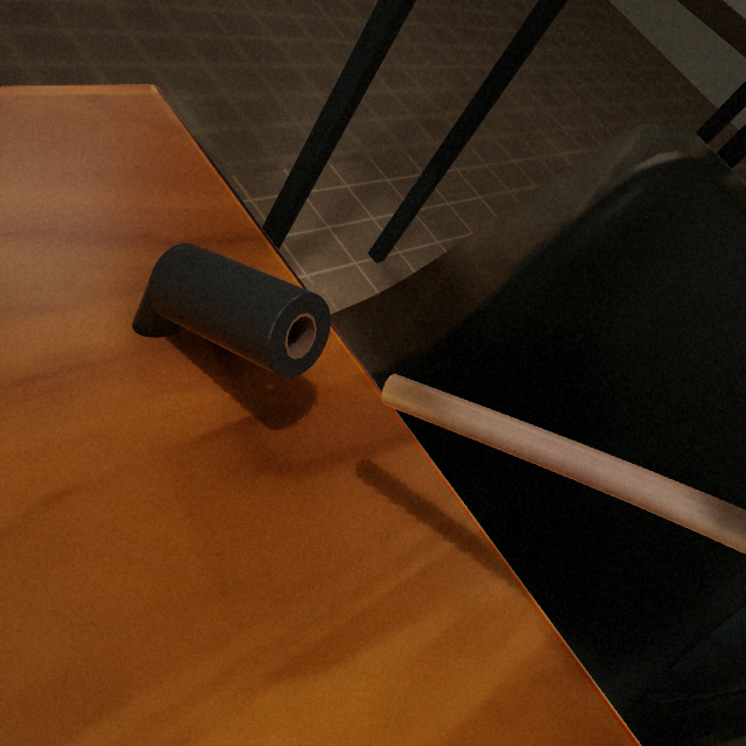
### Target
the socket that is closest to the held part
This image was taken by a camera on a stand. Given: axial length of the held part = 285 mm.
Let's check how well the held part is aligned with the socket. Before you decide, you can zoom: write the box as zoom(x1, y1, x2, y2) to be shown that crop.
zoom(250, 210, 530, 490)
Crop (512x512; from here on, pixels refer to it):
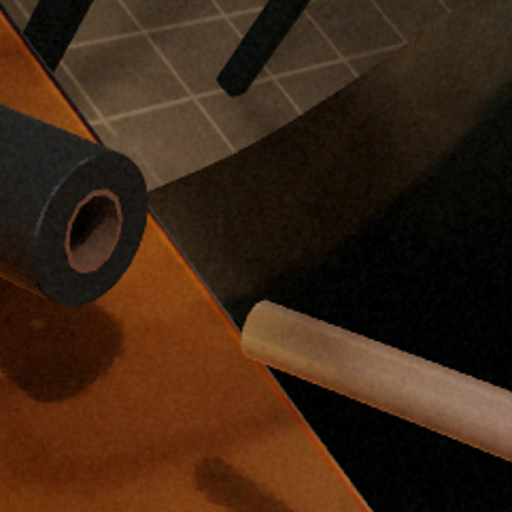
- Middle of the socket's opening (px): [94, 231]
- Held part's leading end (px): [253, 327]
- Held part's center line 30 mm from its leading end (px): [436, 394]
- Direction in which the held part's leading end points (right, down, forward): [-0.85, -0.30, 0.42]
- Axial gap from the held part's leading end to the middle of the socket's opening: 30.9 mm
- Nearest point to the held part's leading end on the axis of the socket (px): [245, 301]
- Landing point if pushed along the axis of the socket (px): [104, 257]
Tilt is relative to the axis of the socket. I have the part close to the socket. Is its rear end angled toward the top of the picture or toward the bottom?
Top
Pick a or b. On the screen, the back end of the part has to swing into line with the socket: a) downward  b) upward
a
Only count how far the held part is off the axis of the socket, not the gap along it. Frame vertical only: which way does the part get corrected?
Toward the top
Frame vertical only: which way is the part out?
Toward the bottom
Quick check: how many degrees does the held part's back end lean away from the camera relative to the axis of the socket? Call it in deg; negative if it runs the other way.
+6.5
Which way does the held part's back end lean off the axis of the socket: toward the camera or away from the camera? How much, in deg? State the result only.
Away, 6.5°
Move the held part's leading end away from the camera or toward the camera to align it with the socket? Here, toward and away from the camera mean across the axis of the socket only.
Toward
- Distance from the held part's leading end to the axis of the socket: 6.0 mm
